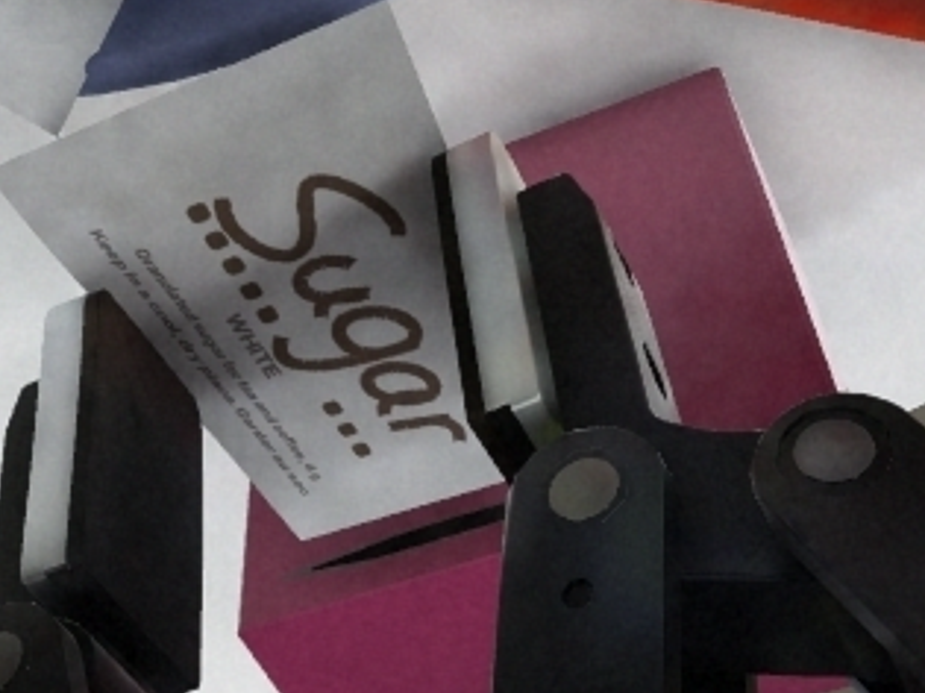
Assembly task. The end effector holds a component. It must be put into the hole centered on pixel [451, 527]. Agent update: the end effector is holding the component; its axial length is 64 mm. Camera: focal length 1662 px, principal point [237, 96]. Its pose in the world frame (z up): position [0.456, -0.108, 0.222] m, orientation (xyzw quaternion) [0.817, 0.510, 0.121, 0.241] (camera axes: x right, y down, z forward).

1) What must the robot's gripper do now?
Tilt the component's rear end 5° further from the camera, pivoting on its leading end. Shift the component 6.8 mm further from the camera. Then slide it straight in.
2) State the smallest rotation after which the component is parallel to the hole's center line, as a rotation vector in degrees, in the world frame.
[0, -5, 1]
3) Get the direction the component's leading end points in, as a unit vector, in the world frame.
[1.00, -0.02, -0.09]
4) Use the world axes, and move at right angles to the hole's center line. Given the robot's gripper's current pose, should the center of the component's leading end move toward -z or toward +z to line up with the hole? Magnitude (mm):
6.5 mm -z
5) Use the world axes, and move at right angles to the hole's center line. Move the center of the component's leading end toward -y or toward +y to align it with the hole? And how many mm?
2.1 mm -y
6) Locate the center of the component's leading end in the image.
[434, 501]
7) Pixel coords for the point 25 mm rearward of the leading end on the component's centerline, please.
[346, 358]
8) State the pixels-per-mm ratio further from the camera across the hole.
5.8
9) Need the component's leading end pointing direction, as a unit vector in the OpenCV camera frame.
[0.44, 0.73, 0.53]
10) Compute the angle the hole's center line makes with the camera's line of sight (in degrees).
48
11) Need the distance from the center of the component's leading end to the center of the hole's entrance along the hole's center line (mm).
10.8
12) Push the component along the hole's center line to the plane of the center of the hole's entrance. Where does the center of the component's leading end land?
[471, 562]
